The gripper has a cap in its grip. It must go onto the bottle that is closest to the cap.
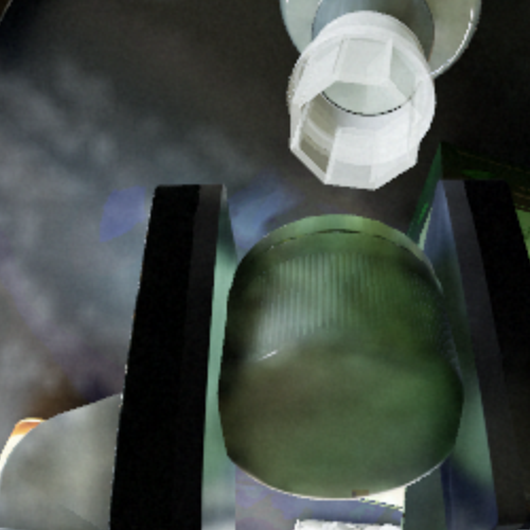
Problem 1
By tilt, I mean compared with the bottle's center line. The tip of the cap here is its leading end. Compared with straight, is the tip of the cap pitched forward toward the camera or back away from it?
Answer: The tip is pitched back away from the camera.

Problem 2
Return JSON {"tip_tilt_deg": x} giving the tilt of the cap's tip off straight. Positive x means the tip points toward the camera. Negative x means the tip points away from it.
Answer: {"tip_tilt_deg": -6.1}

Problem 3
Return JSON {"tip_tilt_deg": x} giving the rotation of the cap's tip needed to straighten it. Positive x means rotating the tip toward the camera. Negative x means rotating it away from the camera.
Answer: {"tip_tilt_deg": 6.1}

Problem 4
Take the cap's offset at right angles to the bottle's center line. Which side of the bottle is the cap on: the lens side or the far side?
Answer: the far side

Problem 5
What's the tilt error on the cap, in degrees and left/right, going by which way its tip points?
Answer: 7.5° left

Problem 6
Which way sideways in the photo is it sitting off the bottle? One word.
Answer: right

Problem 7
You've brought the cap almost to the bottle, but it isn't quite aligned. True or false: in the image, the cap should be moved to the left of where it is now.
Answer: True
